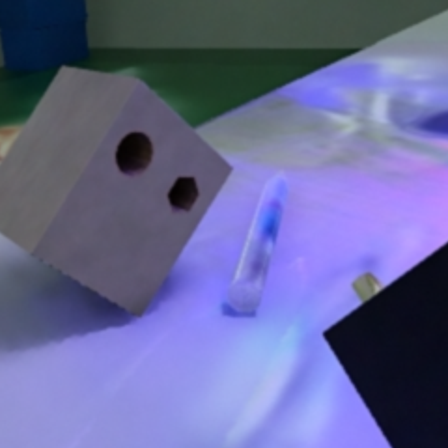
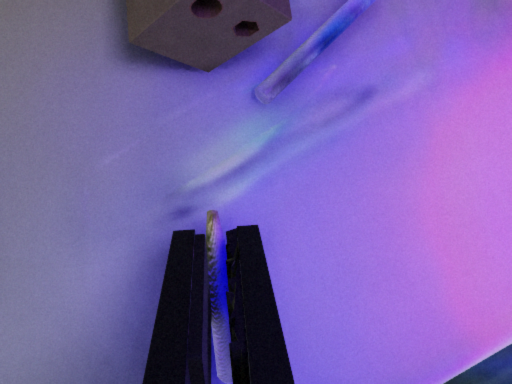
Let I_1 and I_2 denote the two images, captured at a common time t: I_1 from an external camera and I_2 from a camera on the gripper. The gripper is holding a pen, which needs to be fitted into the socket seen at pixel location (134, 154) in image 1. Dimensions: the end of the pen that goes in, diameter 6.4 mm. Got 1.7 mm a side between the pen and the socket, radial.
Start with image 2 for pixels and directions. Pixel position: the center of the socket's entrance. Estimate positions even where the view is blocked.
(206, 8)
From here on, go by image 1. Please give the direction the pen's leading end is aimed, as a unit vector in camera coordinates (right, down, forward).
[-0.48, -0.76, 0.44]
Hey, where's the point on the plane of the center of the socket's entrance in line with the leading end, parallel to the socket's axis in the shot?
(117, 180)
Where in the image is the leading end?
(358, 276)
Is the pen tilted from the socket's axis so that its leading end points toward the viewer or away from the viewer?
toward
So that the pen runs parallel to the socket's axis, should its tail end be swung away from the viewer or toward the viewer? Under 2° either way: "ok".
toward
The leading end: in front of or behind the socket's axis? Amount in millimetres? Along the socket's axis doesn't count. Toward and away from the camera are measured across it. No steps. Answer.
in front, 2.0 mm
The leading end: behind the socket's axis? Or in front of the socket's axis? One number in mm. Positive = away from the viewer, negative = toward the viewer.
-2.0
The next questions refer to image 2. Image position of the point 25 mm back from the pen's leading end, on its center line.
(219, 282)
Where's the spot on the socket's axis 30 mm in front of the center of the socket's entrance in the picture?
(216, 94)
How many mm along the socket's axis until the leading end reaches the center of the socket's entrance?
64.5 mm
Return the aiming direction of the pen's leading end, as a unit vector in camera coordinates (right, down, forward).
[-0.06, -0.94, -0.35]
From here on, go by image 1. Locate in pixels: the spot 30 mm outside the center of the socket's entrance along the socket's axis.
(224, 183)
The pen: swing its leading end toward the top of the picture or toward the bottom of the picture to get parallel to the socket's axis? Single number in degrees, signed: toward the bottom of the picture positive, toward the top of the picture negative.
+28.9
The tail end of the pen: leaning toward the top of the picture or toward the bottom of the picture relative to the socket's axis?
down
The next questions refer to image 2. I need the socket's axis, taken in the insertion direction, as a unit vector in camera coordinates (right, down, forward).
[-0.12, -0.97, 0.21]
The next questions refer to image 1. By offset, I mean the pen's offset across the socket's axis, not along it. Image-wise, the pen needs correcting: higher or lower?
Higher
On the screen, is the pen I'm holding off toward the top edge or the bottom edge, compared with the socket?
bottom
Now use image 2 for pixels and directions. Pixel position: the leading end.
(212, 210)
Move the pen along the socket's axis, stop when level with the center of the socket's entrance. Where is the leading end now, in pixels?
(192, 18)
